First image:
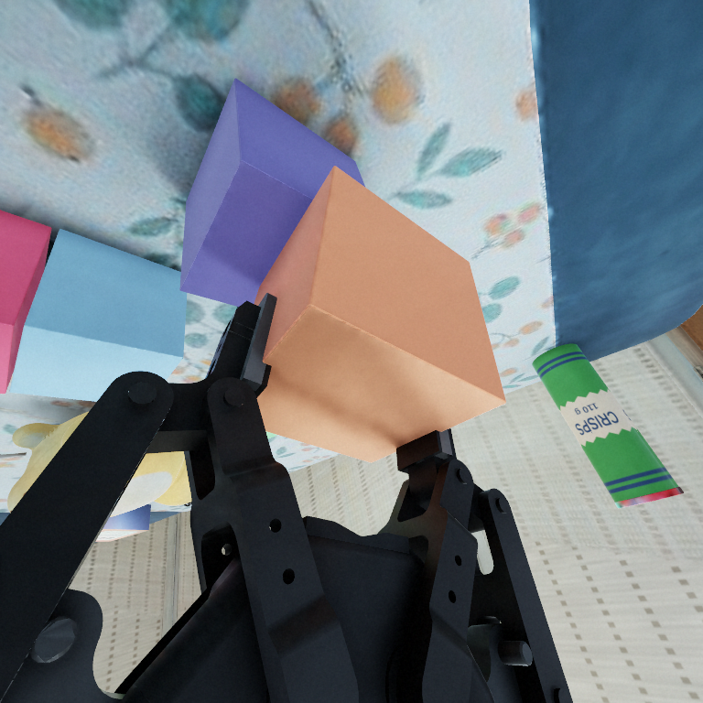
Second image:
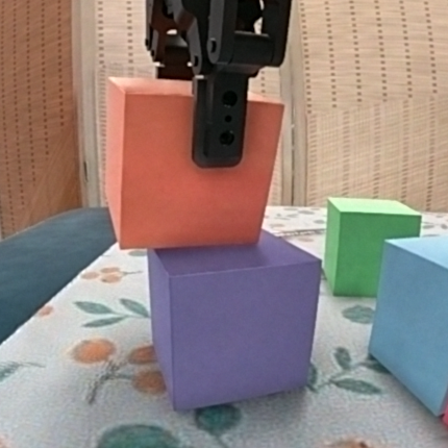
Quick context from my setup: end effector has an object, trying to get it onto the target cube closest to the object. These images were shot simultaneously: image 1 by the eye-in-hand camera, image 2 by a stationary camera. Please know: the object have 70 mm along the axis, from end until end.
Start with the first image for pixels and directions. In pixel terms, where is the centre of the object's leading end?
[358, 275]
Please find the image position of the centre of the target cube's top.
[283, 265]
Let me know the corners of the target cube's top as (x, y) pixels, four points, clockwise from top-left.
[241, 159], [388, 240], [307, 326], [178, 291]
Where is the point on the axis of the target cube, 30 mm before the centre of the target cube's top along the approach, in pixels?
[291, 315]
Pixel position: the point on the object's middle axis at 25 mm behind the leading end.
[356, 314]
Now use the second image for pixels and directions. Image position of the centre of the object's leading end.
[174, 215]
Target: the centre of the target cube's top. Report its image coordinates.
[225, 246]
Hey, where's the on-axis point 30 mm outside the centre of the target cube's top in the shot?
[224, 186]
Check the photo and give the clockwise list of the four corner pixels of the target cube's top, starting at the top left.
[145, 235], [261, 226], [323, 259], [167, 276]
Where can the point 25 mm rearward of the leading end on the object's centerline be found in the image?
[179, 172]
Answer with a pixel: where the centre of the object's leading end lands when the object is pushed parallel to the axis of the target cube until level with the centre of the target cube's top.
[175, 237]
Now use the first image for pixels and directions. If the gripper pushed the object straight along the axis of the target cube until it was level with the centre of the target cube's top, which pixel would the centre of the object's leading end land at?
[352, 256]
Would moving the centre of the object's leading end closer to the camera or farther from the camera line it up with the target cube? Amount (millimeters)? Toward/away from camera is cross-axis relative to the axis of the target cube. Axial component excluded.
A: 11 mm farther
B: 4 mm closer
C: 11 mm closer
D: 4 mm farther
B
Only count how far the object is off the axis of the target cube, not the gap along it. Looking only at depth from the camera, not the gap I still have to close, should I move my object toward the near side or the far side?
Toward the near side.
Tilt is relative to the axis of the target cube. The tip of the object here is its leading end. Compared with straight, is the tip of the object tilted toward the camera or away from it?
The tip is tilted 8° away from the camera.
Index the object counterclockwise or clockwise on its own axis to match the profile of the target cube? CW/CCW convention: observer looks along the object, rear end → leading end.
clockwise
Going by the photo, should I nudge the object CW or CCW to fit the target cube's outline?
Nudge it 4° CW.
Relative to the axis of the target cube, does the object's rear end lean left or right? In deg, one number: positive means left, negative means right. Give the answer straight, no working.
14
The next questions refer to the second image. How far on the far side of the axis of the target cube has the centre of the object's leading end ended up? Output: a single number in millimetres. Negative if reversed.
21
